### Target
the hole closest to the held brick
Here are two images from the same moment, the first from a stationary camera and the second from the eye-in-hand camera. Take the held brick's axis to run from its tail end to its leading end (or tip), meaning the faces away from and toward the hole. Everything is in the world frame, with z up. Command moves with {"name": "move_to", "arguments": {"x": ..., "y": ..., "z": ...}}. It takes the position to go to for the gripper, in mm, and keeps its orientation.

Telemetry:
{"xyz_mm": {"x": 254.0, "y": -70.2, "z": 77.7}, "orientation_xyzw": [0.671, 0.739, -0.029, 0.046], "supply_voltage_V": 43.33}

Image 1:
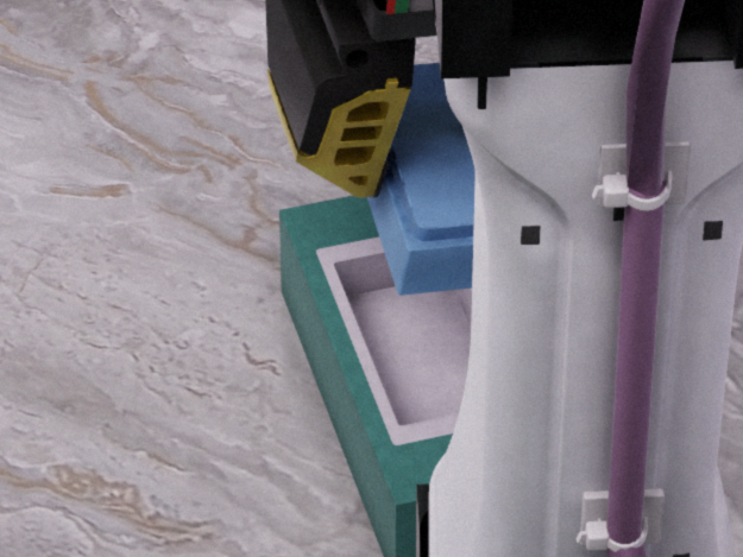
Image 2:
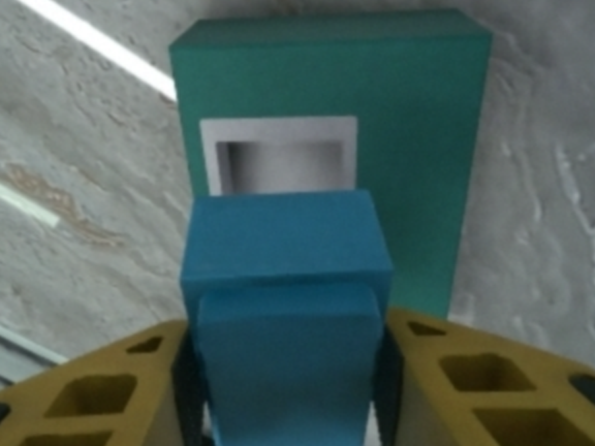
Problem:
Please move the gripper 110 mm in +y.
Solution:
{"name": "move_to", "arguments": {"x": 254.0, "y": 39.8, "z": 77.7}}

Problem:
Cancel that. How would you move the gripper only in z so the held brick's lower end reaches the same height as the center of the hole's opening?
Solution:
{"name": "move_to", "arguments": {"x": 254.0, "y": -70.2, "z": 39.2}}
